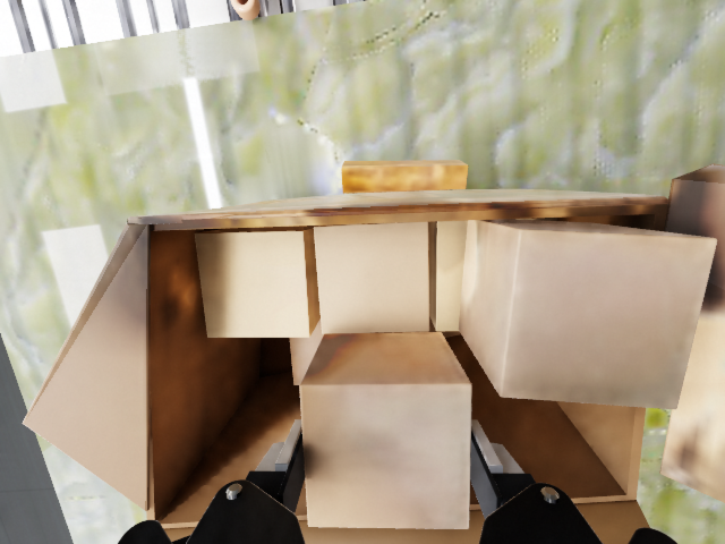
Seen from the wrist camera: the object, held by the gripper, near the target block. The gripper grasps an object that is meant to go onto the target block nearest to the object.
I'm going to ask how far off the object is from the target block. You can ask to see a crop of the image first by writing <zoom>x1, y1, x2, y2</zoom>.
<zoom>140, 190, 480, 530</zoom>
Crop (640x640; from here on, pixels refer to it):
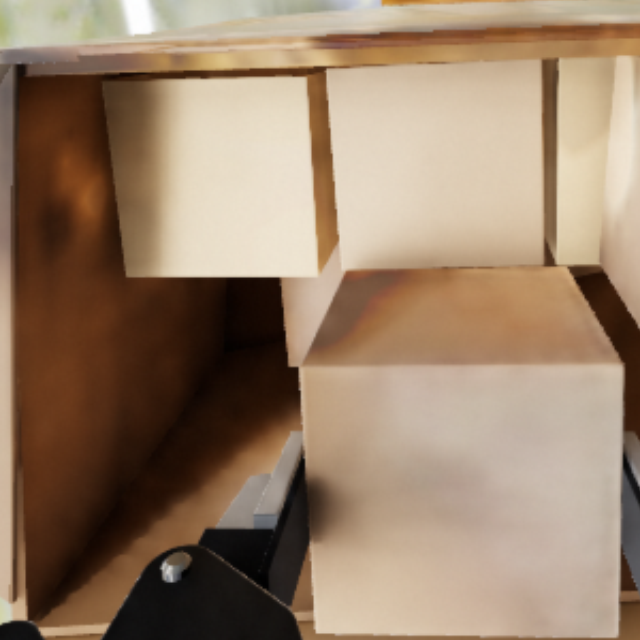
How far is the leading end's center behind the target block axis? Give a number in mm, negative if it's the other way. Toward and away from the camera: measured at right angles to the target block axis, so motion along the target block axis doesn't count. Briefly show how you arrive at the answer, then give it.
Leading end at (457, 366), target block at (359, 299)
Gap along the axis ≈ 50.4 mm
Pushed straight on, it lands at (457, 291)
Its miss has a component of 25.7 px toward the viewer
Scale that way ≈ 2.58 px/mm
Offset = 25.7 / 2.58 = 10.0 mm
So: -10.0
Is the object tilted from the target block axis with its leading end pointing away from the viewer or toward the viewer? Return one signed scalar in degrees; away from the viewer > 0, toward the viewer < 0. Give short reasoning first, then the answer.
Leading end at (457, 366)
50 mm back along its center line: (462, 488)
If it were straight, that would be at (458, 499)
The difference has a component of 10.6 px toward the viewer
At about 4.36 px/mm, that's 10.6 / 4.36 = 2.4 mm
Its rear end leans asin(2.4 / 50) = 3° that way, so its leading end points away from the viewer
So: 3
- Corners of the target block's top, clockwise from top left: (274, 229), (436, 226), (441, 367), (287, 368)
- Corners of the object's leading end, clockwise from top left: (345, 268), (567, 265), (566, 460), (354, 460)
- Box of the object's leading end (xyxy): [345, 265, 567, 460]
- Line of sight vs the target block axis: 26 deg
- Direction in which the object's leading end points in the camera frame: [0.04, -0.15, 0.99]
